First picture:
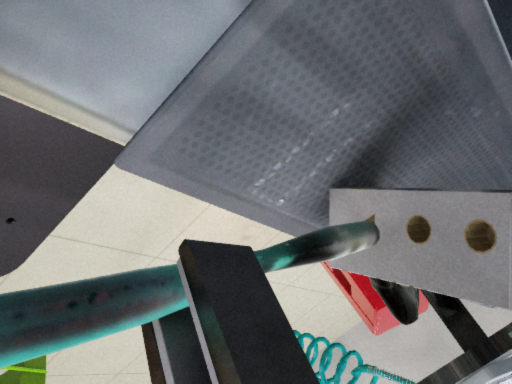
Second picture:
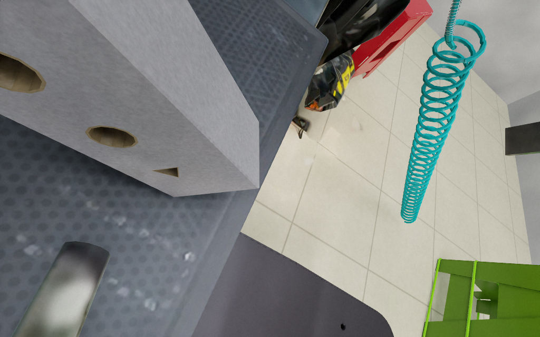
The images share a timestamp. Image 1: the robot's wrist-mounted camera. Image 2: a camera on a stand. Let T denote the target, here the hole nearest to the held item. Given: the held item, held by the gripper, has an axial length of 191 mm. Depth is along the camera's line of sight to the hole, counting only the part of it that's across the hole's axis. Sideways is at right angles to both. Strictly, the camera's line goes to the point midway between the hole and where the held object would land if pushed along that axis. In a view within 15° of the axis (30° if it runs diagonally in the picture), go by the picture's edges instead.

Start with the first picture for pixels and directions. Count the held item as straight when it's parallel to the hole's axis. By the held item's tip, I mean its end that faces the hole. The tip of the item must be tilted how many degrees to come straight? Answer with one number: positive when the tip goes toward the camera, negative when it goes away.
+18°
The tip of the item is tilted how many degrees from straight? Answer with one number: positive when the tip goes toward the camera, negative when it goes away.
-18°
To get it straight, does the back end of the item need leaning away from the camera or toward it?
Away from the camera
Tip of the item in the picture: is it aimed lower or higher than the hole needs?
higher
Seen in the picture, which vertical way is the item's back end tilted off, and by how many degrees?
Down, 4°
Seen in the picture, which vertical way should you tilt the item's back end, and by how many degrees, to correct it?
Up, 4°
